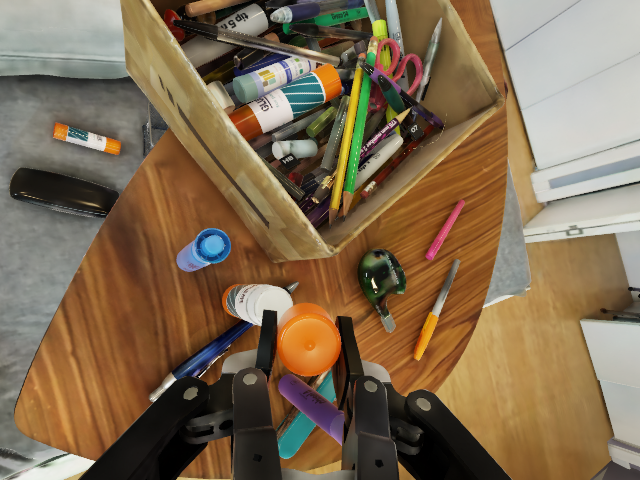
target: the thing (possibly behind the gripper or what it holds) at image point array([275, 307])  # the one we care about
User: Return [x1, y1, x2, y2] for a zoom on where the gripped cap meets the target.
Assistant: [240, 260, 370, 390]
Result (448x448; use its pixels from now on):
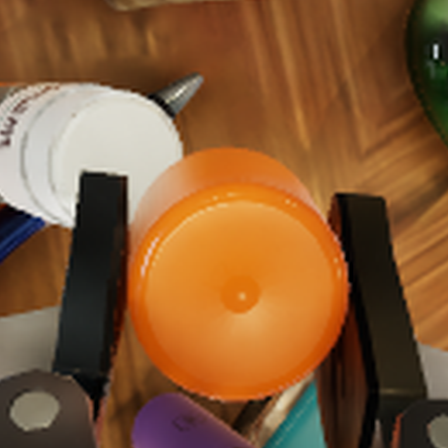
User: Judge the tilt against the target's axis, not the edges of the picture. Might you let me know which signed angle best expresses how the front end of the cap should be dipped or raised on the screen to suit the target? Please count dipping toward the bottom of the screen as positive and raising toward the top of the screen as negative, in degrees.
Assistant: +12°
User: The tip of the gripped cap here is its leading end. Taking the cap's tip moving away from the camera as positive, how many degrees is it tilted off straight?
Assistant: 16°
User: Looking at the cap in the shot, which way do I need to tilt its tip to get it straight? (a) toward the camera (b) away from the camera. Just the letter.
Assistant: a
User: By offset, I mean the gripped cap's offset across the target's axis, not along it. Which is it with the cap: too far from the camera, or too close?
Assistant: Too far from the camera, 5.2 mm.
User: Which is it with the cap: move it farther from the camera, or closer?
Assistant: Move it closer to the camera, 5.2 mm.
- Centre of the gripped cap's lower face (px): (226, 242)
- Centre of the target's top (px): (121, 163)
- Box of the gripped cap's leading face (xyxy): [129, 147, 320, 336]
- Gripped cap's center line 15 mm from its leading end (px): (237, 271)
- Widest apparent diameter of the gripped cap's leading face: 193 px
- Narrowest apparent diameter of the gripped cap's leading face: 188 px
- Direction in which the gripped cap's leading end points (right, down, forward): [-0.14, 0.00, 0.99]
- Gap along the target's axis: 37.4 mm
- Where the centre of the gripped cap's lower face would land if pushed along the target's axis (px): (137, 214)
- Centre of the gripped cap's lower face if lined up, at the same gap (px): (207, 181)
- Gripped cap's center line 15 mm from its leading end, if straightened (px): (272, 256)
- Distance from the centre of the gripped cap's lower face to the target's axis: 9.2 mm
